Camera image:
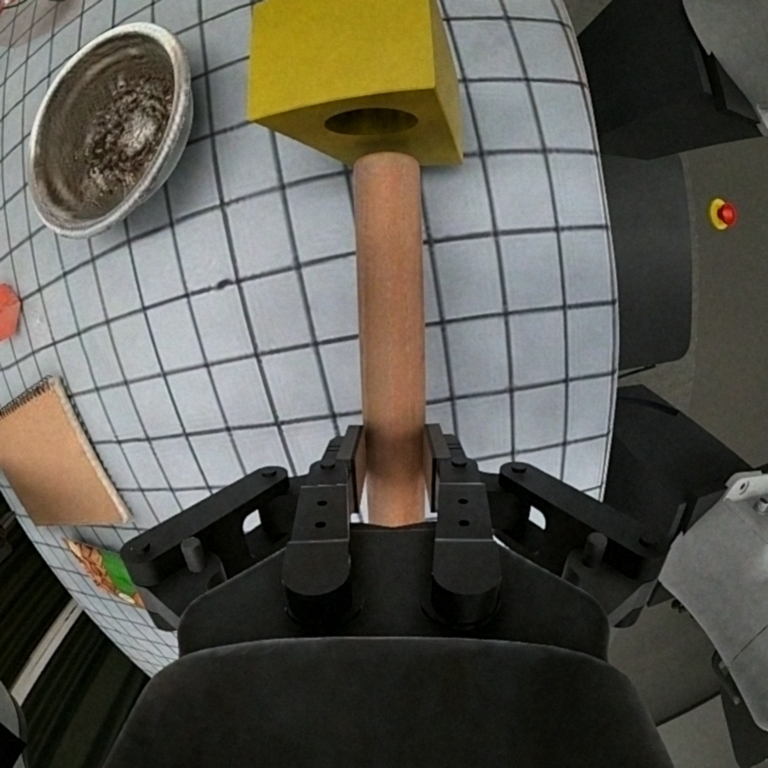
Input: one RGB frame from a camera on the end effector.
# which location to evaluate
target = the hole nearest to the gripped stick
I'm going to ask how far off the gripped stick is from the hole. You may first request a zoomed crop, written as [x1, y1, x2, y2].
[210, 70, 530, 390]
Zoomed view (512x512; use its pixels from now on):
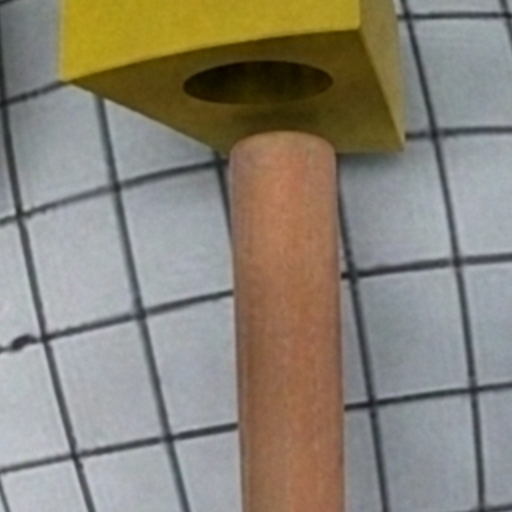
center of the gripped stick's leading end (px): [281, 144]
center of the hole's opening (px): [257, 84]
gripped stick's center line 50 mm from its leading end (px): [287, 328]
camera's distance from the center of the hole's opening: 14.1 cm
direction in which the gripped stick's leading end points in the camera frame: [-0.03, -0.98, -0.22]
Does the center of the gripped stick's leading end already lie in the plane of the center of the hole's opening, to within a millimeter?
no
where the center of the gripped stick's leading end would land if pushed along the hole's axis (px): [280, 116]
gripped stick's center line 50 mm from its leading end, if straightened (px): [286, 328]
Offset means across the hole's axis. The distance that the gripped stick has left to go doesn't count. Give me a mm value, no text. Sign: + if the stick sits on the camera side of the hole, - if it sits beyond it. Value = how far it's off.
-27.2
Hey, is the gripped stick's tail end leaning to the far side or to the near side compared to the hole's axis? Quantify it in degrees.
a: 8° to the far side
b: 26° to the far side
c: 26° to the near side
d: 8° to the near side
d
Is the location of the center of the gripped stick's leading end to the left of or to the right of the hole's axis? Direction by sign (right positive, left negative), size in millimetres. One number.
5.2
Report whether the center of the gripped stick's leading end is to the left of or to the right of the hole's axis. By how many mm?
right, 5.2 mm
